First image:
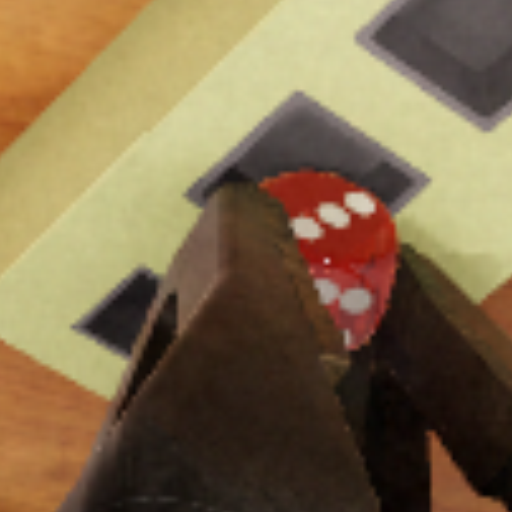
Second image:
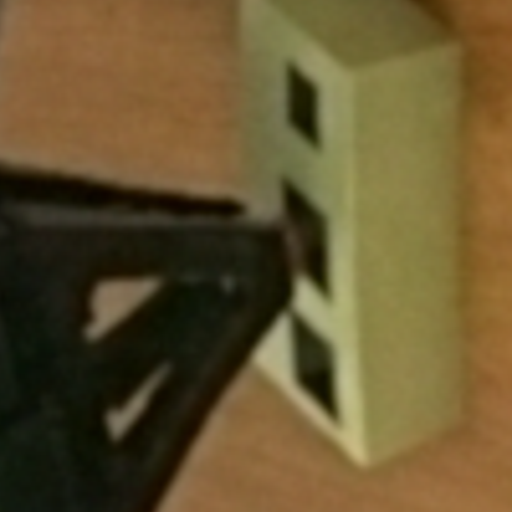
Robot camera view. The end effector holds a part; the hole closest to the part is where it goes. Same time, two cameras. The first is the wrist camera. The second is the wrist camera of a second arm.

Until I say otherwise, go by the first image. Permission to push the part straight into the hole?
Not yet. Turn the part 21° clockwise, as seen from its tail end. Then slide it straight in.
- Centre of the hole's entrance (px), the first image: (307, 188)
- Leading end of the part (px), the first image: (307, 221)
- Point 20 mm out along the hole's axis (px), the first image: (309, 303)
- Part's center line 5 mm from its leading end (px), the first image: (308, 248)
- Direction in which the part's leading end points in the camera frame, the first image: [-0.07, -0.47, 0.88]
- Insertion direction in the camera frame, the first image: [-0.04, -0.49, 0.87]
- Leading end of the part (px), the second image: (286, 245)
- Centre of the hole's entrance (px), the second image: (306, 239)
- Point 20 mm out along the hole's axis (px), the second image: (237, 265)
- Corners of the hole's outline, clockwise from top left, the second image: (283, 179), (326, 219), (329, 299), (287, 258)
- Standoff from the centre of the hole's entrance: 5.7 mm
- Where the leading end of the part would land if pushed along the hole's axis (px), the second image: (305, 238)
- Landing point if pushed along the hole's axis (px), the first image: (306, 190)
